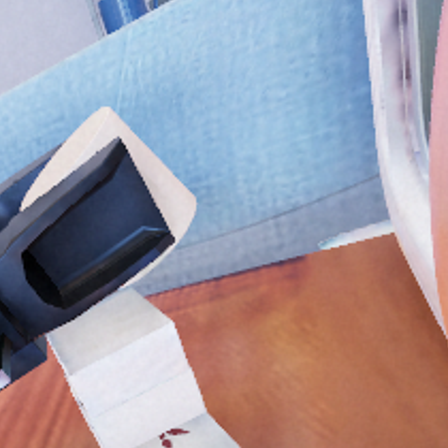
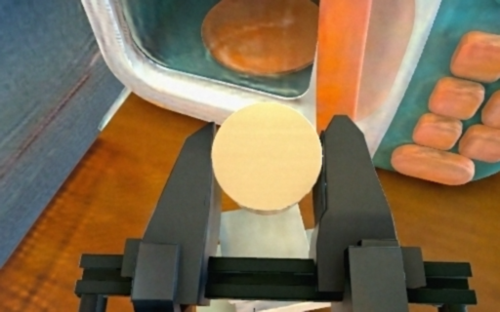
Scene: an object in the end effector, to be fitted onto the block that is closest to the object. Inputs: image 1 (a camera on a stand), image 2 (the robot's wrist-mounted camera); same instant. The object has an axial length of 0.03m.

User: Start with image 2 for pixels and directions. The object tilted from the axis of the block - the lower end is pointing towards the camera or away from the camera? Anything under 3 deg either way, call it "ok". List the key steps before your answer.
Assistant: If it were straight, the object would be seen about 32° from end-on
It's seen about 9° from end-on
Its back end leans 32 - 9 = 23° towards the camera, so its lower end points away from the camera
Answer: away
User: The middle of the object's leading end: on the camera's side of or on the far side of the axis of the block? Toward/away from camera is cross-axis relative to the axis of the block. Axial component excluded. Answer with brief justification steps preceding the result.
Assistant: Image 2: lower end at (266, 171), block at (264, 243)
Image 1: lower end at (147, 242), block at (101, 326)
Let g be the gap along the axis, d the offset away from image 2's camera, and s the offset to the right in image 2
s ≈ 0.0 mm
In image 2 it looks 23.7 mm out along the axis: 0.37 g + 0.93 d = 23.7
In image 1 it looks 14.7 mm out along the axis: 0.88 g - 0.04 d - 0.47 s = 14.7
Solving: g = 17.5 mm, d = 18.5 mm
Answer: far side
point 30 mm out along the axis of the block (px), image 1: (59, 230)
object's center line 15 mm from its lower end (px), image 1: (105, 202)
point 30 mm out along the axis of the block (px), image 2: (265, 203)
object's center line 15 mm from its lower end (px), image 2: (266, 164)
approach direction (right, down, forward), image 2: [0.02, 0.56, 0.83]
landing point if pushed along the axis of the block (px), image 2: (265, 196)
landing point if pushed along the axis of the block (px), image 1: (167, 300)
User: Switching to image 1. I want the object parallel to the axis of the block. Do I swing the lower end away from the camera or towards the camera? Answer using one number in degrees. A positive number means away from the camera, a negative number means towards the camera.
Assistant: 1
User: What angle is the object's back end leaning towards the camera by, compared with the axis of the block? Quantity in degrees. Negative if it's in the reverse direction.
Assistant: -1
